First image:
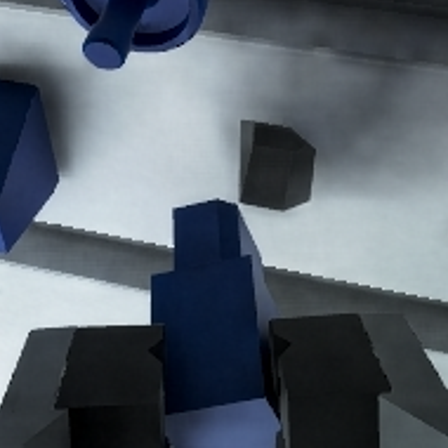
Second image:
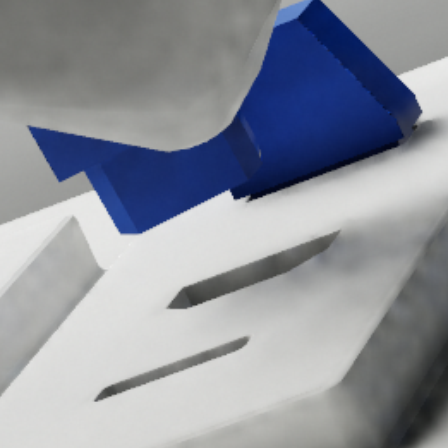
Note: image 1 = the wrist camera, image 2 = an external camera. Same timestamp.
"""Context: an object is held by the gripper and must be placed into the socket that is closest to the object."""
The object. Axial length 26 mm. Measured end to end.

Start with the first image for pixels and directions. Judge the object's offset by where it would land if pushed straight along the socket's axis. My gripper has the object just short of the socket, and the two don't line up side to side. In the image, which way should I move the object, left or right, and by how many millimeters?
Right, 5.0 mm
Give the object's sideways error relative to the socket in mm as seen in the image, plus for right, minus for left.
-5.0 mm
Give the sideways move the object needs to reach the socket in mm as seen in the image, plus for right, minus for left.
+5.0 mm
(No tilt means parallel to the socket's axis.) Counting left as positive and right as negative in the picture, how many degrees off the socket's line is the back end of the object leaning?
-15°
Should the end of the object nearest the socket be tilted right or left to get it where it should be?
right
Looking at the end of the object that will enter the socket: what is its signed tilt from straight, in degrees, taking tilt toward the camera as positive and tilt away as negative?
-3°
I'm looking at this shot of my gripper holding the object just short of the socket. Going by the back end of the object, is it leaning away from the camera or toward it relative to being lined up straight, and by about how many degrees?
Toward the camera, 3°
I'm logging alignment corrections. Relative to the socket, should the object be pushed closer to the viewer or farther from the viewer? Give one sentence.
It should be pushed closer to the viewer.
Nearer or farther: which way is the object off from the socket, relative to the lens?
Farther
